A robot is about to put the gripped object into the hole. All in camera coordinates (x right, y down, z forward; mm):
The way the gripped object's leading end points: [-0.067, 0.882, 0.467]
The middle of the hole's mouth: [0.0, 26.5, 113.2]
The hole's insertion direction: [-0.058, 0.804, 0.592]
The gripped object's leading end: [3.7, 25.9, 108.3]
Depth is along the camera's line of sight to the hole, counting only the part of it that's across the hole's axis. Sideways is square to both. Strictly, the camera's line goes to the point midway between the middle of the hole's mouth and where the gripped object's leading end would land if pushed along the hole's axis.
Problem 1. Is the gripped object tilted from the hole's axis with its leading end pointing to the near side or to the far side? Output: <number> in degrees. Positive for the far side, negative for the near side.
-8.5
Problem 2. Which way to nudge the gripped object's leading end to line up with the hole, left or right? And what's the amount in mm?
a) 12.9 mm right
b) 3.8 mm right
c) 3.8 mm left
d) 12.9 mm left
c
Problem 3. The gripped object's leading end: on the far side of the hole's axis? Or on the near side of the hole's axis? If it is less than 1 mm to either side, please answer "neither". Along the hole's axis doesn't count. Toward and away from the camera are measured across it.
near side
